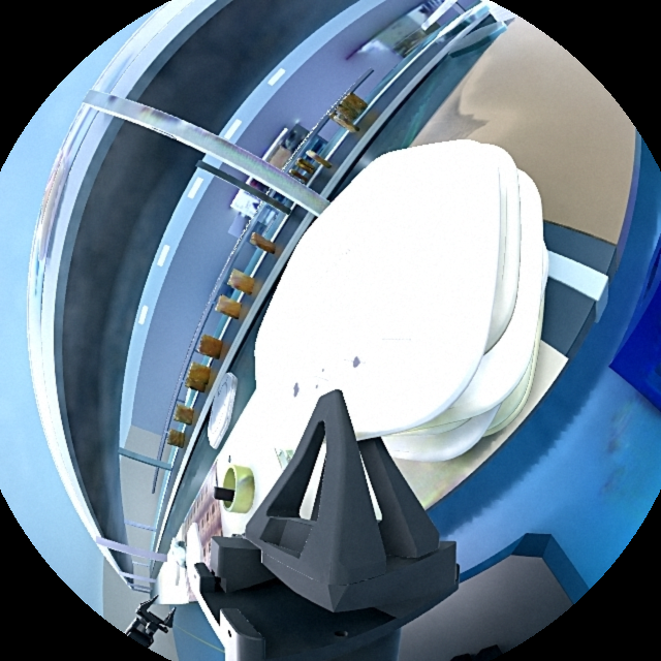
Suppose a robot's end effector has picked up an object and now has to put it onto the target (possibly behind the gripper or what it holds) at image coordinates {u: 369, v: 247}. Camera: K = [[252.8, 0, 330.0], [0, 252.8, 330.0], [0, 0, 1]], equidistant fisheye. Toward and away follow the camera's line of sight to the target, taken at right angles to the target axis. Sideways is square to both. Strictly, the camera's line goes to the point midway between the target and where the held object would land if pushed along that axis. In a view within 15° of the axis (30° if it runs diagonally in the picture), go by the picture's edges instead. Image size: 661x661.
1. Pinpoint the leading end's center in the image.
(340, 273)
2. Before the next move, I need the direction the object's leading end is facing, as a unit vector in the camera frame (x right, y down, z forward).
[0.79, 0.39, 0.48]
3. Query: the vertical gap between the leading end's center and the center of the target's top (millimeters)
16 mm
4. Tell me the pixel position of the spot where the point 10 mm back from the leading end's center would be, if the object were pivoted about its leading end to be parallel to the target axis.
(329, 267)
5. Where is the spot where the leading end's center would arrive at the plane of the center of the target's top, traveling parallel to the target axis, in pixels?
(356, 283)
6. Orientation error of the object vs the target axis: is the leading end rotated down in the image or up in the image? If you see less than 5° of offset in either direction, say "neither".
neither
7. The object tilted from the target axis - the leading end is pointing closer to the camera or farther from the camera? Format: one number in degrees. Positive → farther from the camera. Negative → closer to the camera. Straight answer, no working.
-0.7
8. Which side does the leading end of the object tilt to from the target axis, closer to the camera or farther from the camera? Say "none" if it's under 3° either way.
none
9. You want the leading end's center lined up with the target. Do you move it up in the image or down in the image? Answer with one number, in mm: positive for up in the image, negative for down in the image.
30
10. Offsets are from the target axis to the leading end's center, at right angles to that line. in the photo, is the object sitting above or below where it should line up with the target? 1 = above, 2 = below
2
